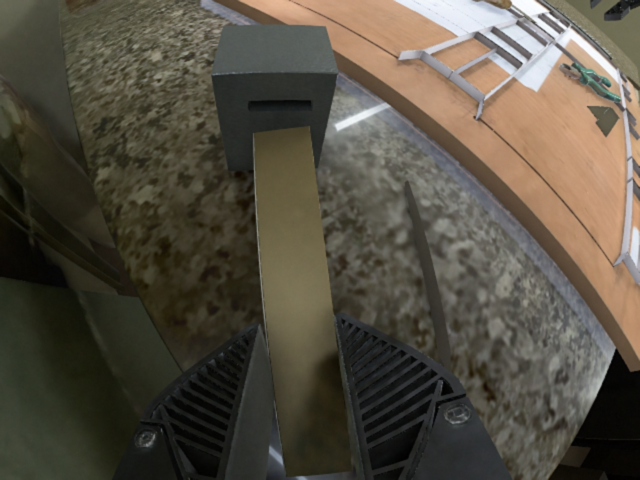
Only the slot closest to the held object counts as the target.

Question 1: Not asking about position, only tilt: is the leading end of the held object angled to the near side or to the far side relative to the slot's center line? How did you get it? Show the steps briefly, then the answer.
Leading end at (281, 129)
50 mm back along its center line: (290, 245)
If it were straight, that would be at (287, 239)
The difference has a component of 6.7 px to the far side
At about 1.12 px/mm, that's 6.7 / 1.12 = 6.0 mm
Its back end leans asin(6.0 / 50) = 7° that way, so its leading end points to the near side
Final answer: near side
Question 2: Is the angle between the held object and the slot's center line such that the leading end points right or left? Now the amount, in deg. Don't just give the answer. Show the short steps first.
Leading end at (281, 129)
50 mm back along its center line: (290, 245)
If it were straight, that would be at (287, 239)
The difference has a component of 2.9 px right
At about 2.9 px/mm, that's 2.9 / 2.9 = 1.0 mm
Its back end leans asin(1.0 / 50) = 1° that way, so its leading end points left
Final answer: 1° left
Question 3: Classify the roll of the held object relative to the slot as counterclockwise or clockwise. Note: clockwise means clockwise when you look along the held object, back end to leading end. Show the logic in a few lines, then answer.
Across its leading end, its midline runs from (253, 133) to (308, 126)
Matched to the slot, that would run from (253, 131) to (308, 129)
So it's rolled about 8° counterclockwise
Final answer: counterclockwise
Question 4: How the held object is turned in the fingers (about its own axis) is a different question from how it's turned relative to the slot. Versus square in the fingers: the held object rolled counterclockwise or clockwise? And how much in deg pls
2° clockwise
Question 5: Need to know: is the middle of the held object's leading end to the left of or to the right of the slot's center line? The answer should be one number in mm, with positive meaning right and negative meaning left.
-0.2
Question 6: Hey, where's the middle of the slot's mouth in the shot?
(280, 105)
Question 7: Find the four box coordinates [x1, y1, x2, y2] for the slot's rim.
[247, 100, 313, 111]
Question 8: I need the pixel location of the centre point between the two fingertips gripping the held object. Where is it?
(302, 352)
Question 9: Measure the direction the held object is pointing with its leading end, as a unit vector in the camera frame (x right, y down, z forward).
[-0.12, -0.96, 0.27]
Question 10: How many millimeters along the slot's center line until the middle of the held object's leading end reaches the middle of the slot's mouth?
15.1 mm
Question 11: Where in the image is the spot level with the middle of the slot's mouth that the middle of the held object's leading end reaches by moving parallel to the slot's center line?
(280, 106)
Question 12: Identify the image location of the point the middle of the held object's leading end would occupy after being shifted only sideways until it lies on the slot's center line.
(281, 129)
